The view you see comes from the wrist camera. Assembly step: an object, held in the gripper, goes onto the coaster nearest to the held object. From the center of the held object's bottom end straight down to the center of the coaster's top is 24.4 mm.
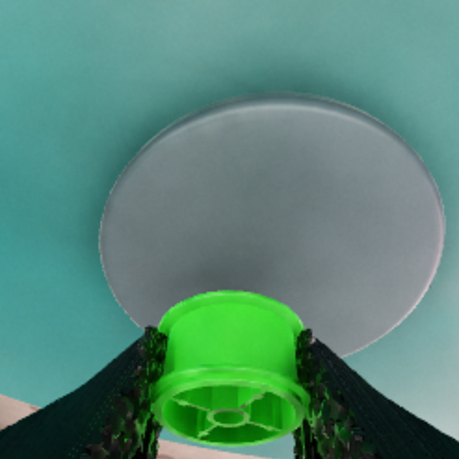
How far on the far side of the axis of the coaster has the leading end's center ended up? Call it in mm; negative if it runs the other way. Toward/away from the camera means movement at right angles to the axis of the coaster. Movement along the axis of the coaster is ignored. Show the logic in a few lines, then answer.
Leading end at (231, 335), coaster at (276, 278)
Gap along the axis ≈ 24.4 mm
Pushed straight on, it lands at (233, 266)
Its miss has a component of 13.2 px closer to the camera
Scale that way ≈ 2.62 px/mm
Offset = 13.2 / 2.62 = 5.0 mm
Answer: -5.0

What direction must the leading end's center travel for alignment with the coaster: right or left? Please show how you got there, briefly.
Leading end at (231, 335), coaster at (276, 278)
Gap along the axis ≈ 24.4 mm
Pushed straight on, it lands at (233, 266)
Its miss has a component of 42.9 px left
Scale that way ≈ 3.57 px/mm
Offset = 42.9 / 3.57 = 12.0 mm
Answer: right
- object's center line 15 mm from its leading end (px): (229, 390)
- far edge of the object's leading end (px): (235, 374)
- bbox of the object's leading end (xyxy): [159, 285, 304, 374]
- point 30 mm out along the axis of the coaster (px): (283, 365)
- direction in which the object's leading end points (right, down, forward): [0.07, -0.62, 0.78]
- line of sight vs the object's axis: 53 degrees
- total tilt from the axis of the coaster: 1 degree
